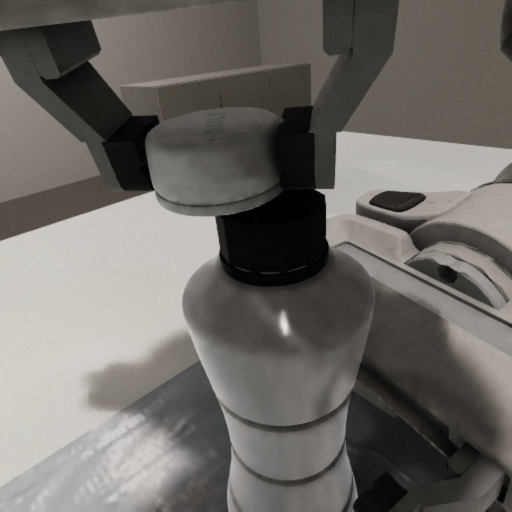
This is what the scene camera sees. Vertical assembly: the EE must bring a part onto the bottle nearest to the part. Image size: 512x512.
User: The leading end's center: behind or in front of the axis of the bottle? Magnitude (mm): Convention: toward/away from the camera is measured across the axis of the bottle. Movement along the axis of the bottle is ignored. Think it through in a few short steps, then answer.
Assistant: Leading end at (222, 185), bottle at (270, 202)
Gap along the axis ≈ 6.0 mm
Pushed straight on, it lands at (225, 203)
Its miss has a component of 3.2 px away from the viewer
Scale that way ≈ 1.18 px/mm
Offset = 3.2 / 1.18 = 2.7 mm
Final answer: behind, 2.7 mm

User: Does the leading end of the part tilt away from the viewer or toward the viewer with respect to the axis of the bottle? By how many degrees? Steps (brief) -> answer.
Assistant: If it were straight, the part would be seen about 72° from end-on
It's seen about 67° from end-on
Its upper end leans 72 - 67 = 5° toward the viewer, so its leading end points away from the viewer
Final answer: away, 5°
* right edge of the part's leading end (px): (287, 177)
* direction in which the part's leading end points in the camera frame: [0.10, 0.82, 0.57]
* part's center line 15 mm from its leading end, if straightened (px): (215, 135)
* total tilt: 5°
